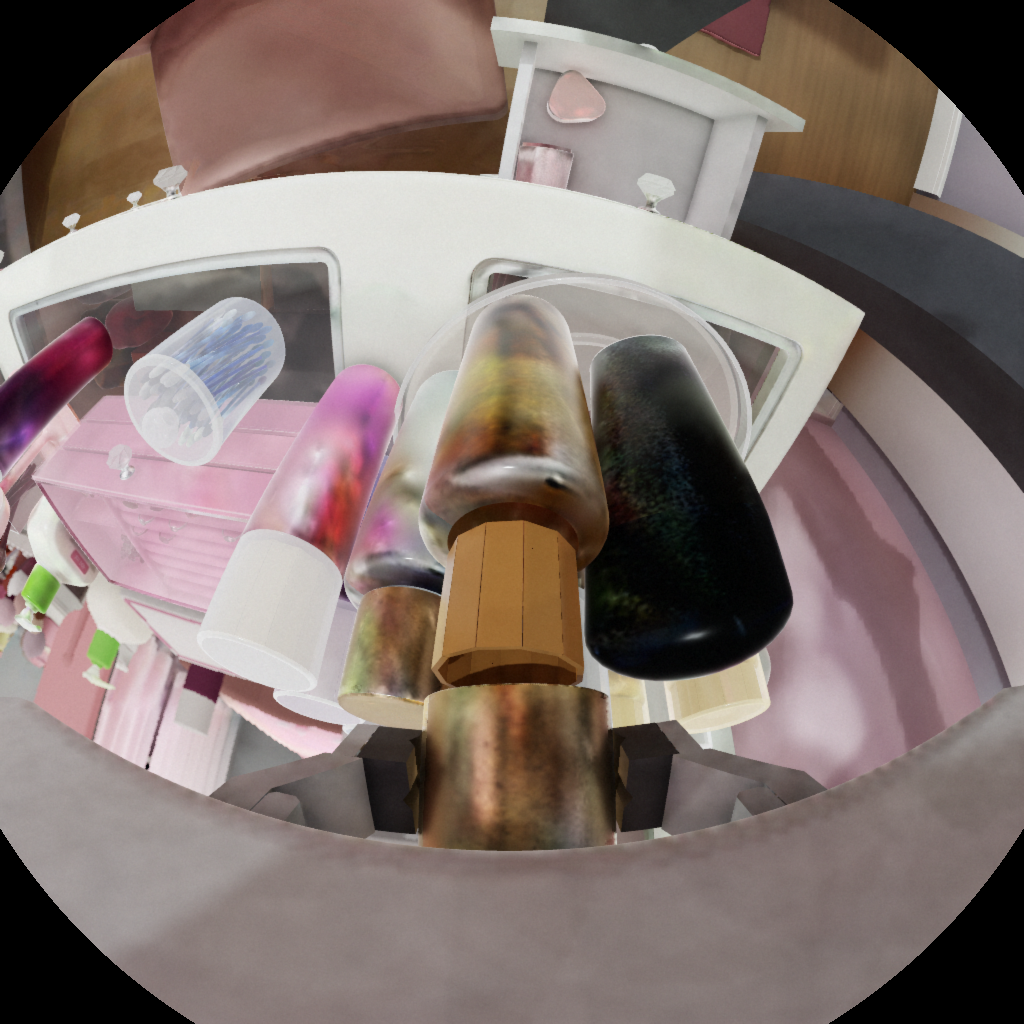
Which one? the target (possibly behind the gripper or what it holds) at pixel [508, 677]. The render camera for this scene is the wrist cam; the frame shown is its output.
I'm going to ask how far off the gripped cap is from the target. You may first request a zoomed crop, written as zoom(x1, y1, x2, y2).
zoom(360, 580, 680, 900)
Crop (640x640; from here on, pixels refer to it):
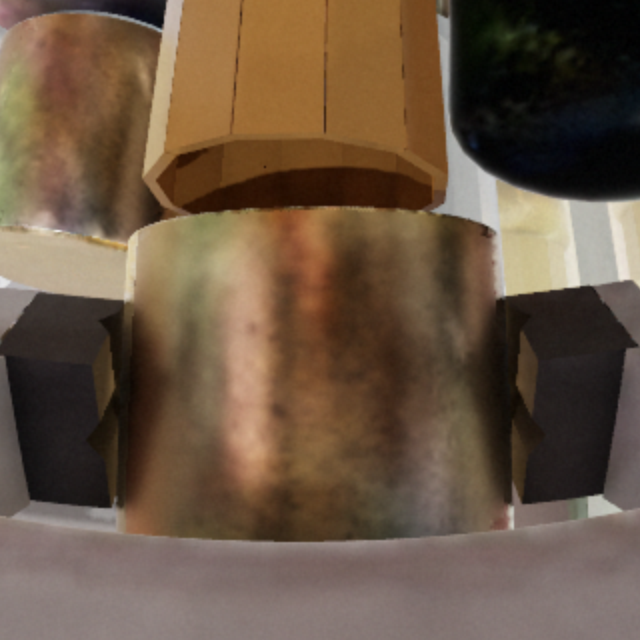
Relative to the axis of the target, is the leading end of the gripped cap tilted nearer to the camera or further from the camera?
nearer
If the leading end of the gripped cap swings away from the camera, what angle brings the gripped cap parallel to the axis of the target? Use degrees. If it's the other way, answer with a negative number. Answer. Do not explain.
+4.9
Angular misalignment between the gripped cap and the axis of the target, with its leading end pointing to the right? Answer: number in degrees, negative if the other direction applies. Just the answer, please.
-1.2
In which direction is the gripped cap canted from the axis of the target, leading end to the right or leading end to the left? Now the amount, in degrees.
1.2° left
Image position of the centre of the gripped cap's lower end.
(314, 251)
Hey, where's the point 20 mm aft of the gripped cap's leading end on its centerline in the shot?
(315, 431)
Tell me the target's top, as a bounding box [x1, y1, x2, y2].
[144, 133, 448, 240]
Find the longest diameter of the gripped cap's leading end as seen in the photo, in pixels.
371
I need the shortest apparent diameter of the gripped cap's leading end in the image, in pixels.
77
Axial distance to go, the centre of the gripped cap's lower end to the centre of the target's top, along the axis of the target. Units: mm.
6.6 mm
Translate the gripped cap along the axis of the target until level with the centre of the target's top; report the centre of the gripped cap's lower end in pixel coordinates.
(315, 196)
